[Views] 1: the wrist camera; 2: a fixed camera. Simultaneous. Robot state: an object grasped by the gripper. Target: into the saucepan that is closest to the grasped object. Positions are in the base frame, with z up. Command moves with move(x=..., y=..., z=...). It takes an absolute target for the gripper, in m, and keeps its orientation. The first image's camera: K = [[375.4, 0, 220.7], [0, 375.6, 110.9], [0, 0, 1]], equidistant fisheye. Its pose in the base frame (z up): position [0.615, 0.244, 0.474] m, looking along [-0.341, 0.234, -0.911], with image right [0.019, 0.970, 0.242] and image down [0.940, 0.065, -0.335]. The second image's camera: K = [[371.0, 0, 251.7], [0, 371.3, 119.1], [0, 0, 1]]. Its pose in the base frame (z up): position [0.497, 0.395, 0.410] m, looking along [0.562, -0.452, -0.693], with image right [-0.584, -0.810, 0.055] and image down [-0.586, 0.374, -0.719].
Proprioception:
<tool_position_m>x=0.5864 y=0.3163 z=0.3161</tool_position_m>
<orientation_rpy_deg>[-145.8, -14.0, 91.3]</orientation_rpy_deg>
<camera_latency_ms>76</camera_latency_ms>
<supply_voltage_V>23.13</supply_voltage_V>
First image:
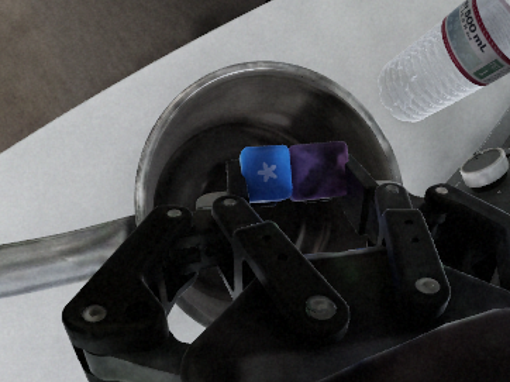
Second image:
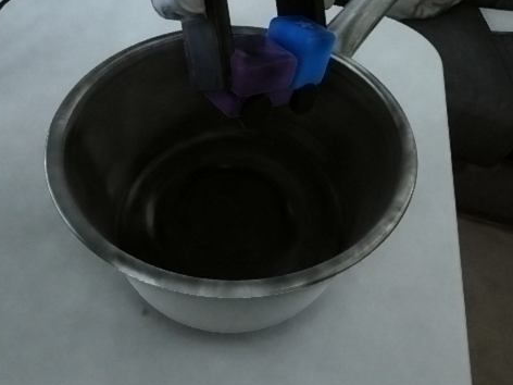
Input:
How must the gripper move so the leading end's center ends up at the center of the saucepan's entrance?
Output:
move(x=0.5949, y=0.3222, z=0.3077)
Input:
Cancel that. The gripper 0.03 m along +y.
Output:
move(x=0.5864, y=0.3463, z=0.3161)
